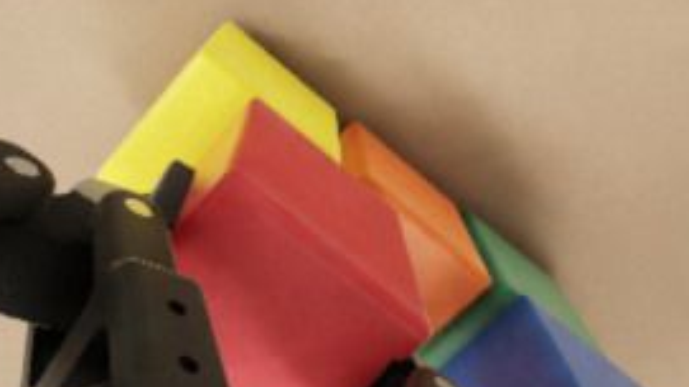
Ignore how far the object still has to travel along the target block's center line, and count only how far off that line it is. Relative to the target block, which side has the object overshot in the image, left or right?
Right

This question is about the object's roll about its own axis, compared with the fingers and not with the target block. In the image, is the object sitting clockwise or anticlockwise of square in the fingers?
clockwise

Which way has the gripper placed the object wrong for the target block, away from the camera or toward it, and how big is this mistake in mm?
Away from the camera, 6 mm.
